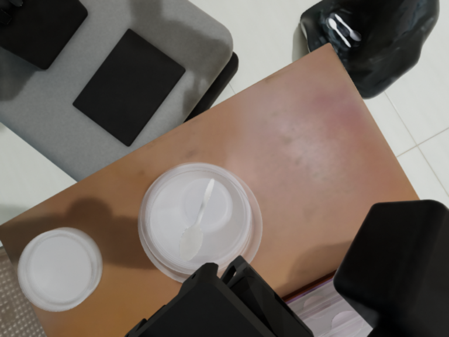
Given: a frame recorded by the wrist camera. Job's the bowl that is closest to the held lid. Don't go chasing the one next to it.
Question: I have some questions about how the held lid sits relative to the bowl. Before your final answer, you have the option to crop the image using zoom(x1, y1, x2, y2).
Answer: zoom(60, 87, 310, 337)
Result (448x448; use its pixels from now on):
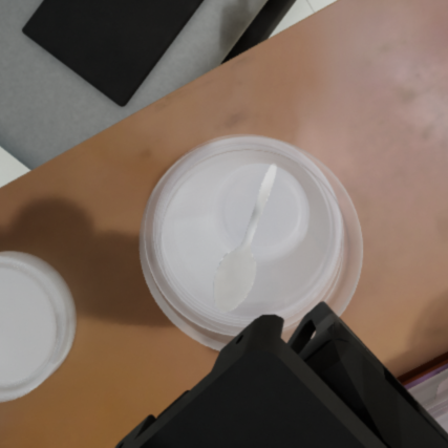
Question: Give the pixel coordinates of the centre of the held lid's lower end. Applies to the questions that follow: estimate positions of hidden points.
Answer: (251, 245)
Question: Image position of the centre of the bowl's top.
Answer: (242, 235)
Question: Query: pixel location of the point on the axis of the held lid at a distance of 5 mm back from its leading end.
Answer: (249, 248)
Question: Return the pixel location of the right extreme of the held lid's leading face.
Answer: (361, 247)
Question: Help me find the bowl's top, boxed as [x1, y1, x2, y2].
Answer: [143, 134, 343, 337]
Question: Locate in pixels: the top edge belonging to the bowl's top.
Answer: (242, 134)
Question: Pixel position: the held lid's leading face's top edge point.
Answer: (248, 135)
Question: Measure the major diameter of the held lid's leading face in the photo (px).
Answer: 219 px
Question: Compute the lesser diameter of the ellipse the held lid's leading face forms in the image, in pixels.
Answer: 209 px
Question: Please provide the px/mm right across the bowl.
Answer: 1.7
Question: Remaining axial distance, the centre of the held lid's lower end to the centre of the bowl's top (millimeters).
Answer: 9.8 mm
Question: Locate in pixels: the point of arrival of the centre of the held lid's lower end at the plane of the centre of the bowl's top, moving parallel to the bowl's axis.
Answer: (253, 240)
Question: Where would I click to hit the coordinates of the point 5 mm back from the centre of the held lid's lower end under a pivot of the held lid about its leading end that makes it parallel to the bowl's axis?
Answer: (249, 247)
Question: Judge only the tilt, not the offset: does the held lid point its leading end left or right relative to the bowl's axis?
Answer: Right
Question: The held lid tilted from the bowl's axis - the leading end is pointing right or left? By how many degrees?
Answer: Right, 2 degrees
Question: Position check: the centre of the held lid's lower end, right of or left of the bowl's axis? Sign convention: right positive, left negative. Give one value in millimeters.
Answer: 6.7
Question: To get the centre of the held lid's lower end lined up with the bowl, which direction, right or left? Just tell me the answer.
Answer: Left
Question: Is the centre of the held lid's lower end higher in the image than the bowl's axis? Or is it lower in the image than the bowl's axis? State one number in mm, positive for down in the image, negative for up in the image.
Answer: 2.9
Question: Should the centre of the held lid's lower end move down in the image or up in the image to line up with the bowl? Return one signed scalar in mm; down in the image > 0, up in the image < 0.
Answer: -2.9
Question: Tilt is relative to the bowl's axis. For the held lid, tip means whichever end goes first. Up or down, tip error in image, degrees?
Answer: Up 6°
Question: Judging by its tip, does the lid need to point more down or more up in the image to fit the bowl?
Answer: down
